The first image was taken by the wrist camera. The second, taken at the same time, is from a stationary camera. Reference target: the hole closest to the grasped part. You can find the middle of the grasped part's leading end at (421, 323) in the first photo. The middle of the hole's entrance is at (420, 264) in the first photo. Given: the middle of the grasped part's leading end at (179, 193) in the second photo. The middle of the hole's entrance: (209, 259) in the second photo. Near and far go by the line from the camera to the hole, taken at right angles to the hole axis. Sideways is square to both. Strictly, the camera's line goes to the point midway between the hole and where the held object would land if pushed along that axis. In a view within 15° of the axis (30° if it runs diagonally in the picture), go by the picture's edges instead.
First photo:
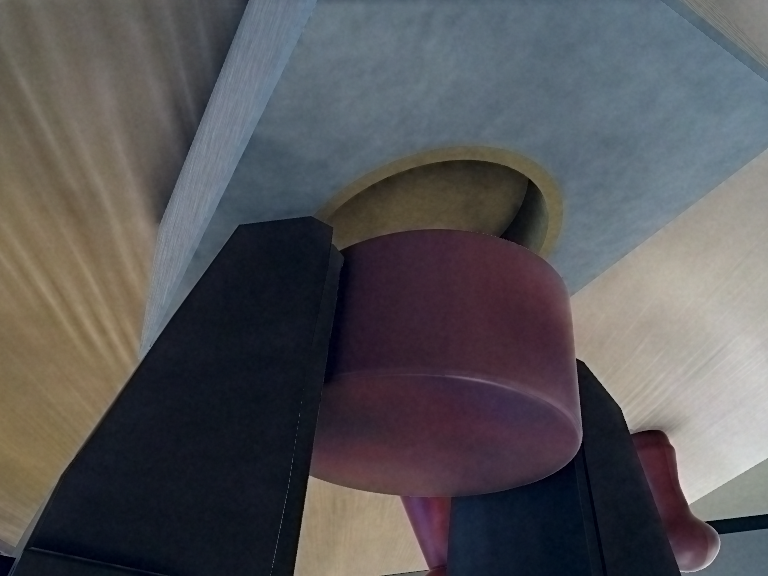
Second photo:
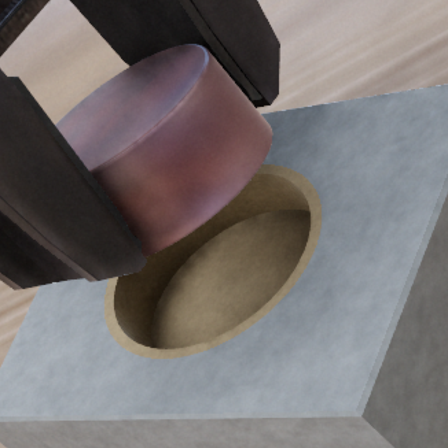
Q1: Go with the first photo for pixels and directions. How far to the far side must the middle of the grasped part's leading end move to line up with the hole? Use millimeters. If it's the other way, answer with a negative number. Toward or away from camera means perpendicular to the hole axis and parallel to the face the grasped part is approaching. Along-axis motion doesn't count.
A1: 4
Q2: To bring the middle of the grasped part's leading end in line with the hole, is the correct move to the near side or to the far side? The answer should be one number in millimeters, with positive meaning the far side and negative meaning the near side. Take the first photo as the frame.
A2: 4
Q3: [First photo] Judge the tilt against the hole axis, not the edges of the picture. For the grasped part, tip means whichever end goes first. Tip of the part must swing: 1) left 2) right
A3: 1
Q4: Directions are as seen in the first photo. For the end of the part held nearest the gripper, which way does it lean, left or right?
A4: left
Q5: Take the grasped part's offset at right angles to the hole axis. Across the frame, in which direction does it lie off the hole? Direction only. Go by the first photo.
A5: left
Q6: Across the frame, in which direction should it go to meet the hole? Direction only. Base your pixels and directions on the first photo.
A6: right
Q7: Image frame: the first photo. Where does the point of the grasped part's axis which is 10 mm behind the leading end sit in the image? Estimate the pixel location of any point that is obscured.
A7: (414, 391)
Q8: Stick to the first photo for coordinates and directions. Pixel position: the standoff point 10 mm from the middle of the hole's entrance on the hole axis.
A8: (431, 318)
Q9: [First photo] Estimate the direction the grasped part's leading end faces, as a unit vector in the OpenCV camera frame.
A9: [0.12, -0.80, 0.59]
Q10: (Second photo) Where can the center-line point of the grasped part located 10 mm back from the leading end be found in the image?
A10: (141, 148)
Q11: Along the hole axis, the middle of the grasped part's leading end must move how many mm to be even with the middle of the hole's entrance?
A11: 13 mm
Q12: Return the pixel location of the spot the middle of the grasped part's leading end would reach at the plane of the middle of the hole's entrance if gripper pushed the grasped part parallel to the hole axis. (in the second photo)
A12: (227, 239)
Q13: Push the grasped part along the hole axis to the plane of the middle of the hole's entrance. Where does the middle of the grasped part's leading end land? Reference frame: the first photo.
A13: (406, 249)
